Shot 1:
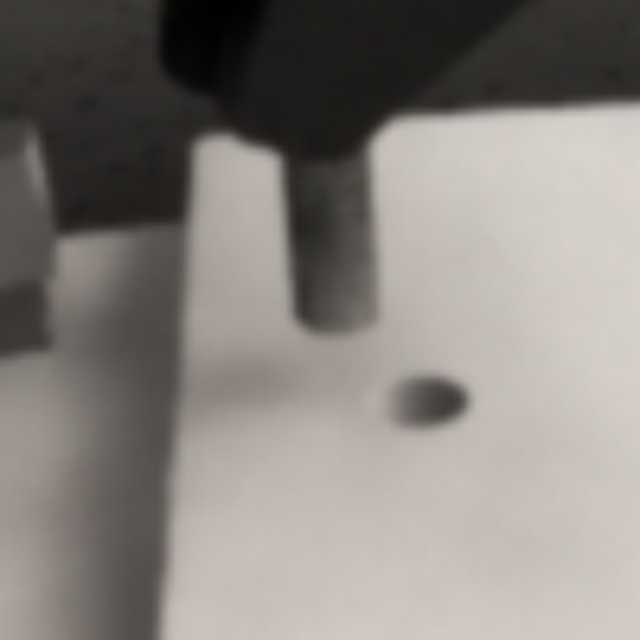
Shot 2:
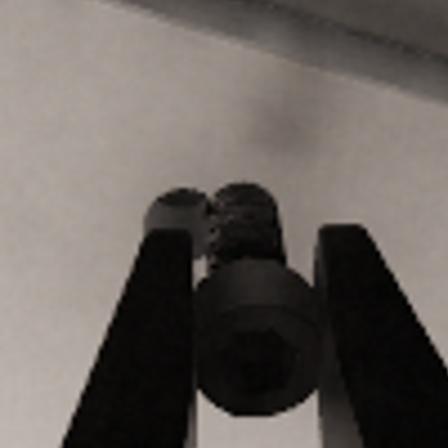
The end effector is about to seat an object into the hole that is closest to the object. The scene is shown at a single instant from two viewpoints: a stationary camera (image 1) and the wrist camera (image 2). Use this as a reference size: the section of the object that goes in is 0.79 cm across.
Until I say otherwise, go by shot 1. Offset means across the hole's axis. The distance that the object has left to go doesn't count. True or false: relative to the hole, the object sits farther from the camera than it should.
True
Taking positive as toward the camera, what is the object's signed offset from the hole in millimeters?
-4 mm
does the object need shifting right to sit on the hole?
yes
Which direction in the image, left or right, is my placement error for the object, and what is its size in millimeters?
Left, 7 mm
